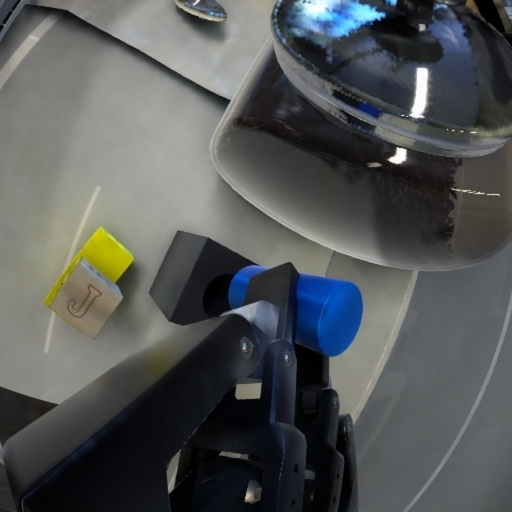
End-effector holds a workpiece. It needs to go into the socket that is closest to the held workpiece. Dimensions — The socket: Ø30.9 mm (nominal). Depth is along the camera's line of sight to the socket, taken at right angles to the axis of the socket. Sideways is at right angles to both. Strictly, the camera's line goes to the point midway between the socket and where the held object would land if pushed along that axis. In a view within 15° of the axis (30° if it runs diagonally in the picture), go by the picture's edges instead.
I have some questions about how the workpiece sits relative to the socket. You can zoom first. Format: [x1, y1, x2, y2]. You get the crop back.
[160, 170, 410, 420]
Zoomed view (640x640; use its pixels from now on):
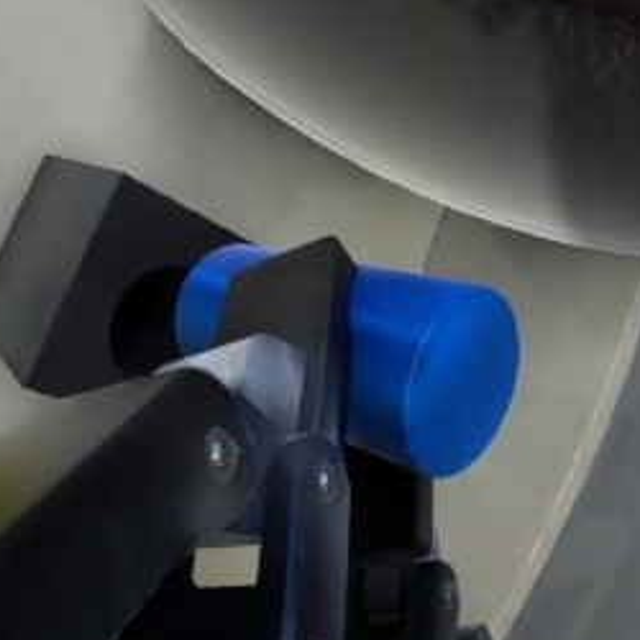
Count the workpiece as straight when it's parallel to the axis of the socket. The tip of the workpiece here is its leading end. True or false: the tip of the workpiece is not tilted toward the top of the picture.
True
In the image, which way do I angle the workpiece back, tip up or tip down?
Tip up
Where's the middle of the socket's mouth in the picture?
(168, 329)
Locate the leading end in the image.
(233, 312)
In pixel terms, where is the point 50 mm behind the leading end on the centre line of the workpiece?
(419, 370)
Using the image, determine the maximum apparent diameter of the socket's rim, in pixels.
129 px
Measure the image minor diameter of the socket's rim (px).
107 px
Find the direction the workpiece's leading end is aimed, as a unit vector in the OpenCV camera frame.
[-0.59, -0.07, 0.81]
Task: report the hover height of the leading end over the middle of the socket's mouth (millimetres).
21 mm
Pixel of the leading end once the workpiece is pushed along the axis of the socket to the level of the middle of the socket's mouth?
(183, 288)
